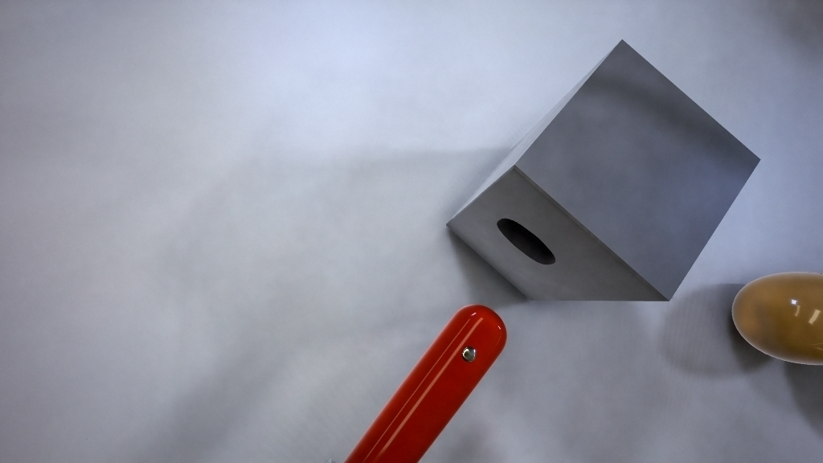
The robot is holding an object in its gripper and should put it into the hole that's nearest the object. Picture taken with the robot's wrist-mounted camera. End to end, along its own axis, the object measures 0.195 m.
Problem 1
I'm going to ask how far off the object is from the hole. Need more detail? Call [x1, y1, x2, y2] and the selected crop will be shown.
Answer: [270, 123, 610, 463]
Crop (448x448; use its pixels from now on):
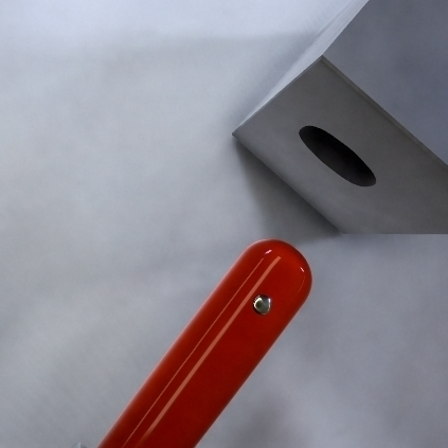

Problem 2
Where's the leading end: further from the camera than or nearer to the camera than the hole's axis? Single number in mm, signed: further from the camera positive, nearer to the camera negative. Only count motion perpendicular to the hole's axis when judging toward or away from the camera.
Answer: -4

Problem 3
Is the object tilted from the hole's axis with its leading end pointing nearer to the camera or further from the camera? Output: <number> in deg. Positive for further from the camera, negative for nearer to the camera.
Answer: 0

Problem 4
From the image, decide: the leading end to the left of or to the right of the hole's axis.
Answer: Right
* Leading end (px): (294, 248)
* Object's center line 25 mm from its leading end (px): (233, 328)
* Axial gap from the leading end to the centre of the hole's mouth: 29 mm
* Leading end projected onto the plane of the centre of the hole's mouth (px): (358, 165)
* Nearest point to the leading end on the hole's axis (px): (273, 235)
